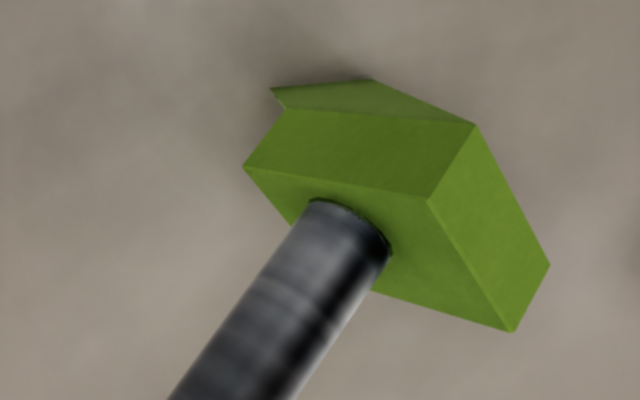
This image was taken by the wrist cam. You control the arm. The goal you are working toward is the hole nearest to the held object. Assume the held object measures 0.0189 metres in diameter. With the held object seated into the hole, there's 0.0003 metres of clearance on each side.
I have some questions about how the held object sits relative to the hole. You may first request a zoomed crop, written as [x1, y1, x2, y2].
[130, 40, 490, 400]
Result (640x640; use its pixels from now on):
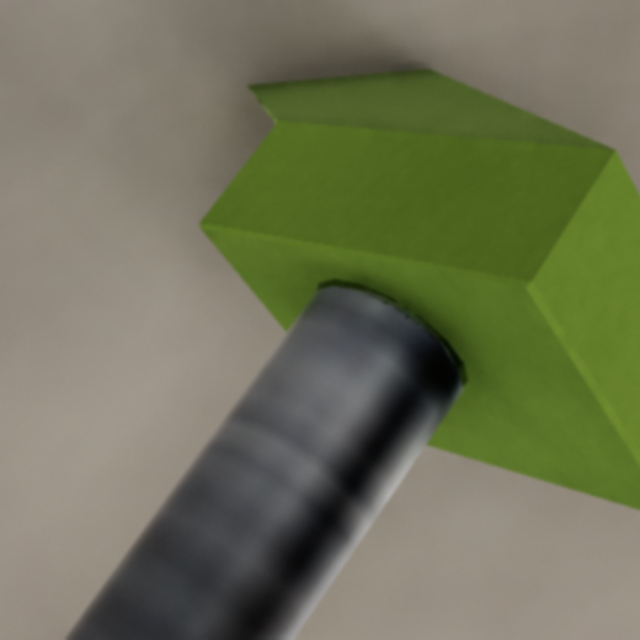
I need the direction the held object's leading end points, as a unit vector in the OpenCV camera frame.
[0.55, -0.75, 0.36]
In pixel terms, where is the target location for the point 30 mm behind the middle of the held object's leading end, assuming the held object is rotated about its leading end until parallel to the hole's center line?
[241, 561]
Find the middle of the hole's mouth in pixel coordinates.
[390, 337]
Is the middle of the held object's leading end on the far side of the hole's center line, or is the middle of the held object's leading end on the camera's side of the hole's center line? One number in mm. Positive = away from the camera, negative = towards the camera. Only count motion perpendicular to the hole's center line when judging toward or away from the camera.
-3.4
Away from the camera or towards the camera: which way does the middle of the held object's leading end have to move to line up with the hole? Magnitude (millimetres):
Away, 3.4 mm
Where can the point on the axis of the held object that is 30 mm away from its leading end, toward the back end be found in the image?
[236, 558]
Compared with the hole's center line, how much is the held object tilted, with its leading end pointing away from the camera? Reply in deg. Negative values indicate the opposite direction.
0
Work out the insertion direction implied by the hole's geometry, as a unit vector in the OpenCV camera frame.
[0.54, -0.76, 0.37]
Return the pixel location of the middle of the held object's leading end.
[396, 330]
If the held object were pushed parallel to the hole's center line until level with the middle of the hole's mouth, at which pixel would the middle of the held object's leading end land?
[398, 329]
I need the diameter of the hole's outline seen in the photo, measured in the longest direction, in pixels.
178 px
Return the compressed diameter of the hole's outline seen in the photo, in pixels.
64 px
